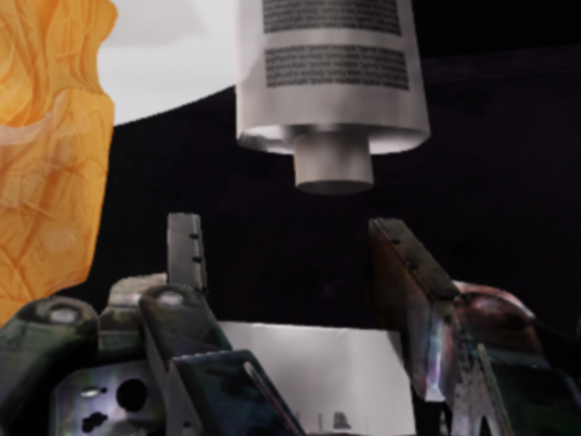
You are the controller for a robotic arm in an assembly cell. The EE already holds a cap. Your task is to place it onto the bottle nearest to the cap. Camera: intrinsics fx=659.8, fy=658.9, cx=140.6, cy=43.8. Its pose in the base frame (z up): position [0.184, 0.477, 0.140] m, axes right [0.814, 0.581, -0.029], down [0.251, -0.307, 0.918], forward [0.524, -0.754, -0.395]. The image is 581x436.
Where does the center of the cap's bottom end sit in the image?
[291, 327]
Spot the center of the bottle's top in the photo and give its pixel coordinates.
[334, 187]
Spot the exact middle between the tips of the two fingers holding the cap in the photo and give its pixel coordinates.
[280, 252]
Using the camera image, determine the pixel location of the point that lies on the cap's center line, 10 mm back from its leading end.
[294, 377]
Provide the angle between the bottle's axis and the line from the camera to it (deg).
79
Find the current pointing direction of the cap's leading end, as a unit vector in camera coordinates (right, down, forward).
[0.05, -0.91, 0.42]
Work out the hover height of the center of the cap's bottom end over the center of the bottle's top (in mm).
31.3
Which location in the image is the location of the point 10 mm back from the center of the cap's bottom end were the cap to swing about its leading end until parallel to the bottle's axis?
[294, 377]
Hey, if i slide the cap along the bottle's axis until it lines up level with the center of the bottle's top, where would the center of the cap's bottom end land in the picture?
[283, 185]
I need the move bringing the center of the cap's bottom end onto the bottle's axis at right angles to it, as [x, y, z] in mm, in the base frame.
[10.9, 6.2, 0.0]
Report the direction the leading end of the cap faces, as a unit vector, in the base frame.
[0.03, -0.01, -1.00]
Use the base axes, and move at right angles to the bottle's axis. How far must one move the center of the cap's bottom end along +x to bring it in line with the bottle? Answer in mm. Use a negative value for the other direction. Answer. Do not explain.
10.9
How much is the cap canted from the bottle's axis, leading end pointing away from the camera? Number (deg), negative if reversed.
2
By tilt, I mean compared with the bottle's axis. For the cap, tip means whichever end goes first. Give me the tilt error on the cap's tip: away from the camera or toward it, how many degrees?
Away from the camera, 2°
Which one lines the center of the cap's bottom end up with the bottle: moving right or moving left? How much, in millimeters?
11.8 mm right
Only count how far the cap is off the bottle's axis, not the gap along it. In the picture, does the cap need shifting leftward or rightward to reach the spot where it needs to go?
It needs shifting rightward.
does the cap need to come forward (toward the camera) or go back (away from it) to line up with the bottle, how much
back, 4.2 mm
